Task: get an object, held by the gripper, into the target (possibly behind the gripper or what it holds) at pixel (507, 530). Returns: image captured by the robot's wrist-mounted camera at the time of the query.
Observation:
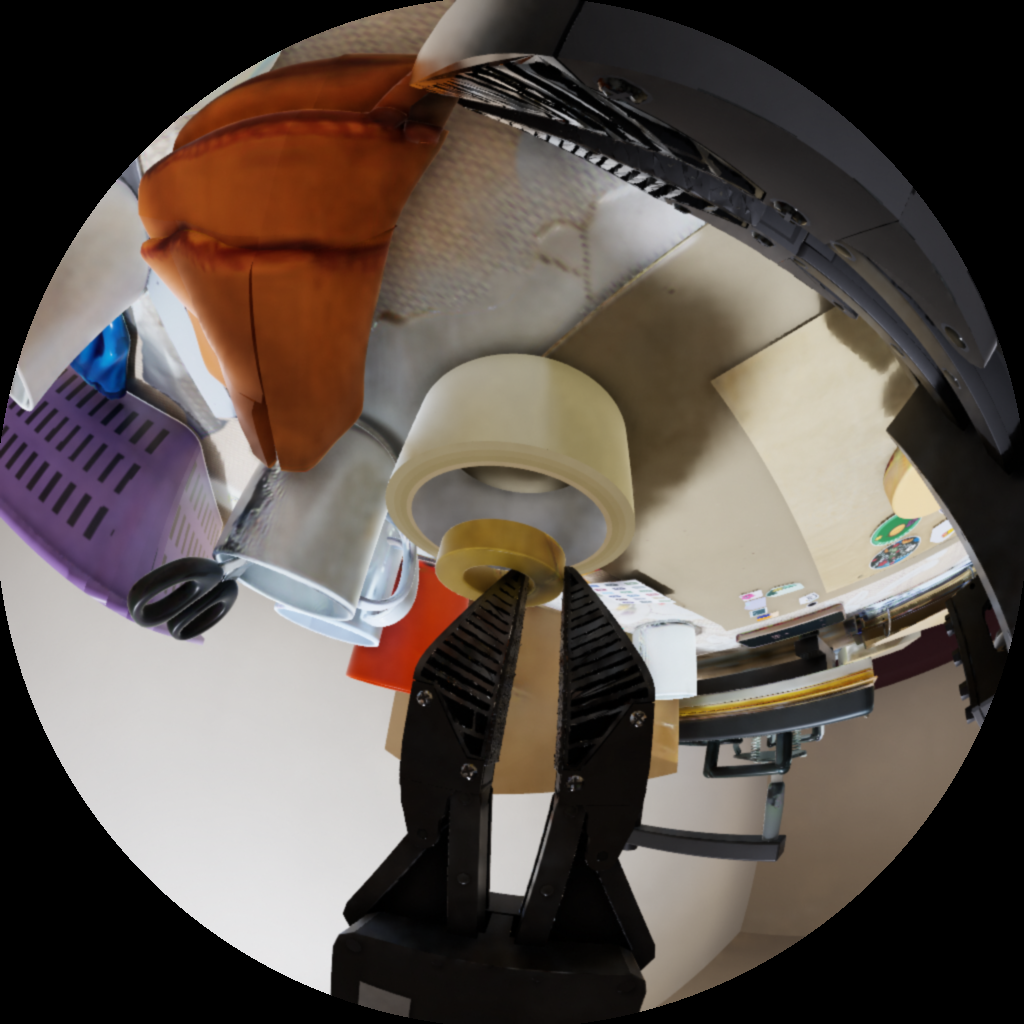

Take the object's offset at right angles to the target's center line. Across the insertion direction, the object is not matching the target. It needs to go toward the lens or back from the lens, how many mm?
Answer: Toward the lens, 1.6 mm.
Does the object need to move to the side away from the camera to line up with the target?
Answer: No
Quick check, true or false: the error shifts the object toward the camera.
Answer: False
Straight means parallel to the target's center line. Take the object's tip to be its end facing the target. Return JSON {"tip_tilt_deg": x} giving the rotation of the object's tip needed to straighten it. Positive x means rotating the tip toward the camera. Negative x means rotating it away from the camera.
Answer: {"tip_tilt_deg": 3}
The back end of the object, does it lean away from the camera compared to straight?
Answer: No
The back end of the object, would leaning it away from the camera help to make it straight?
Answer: Yes
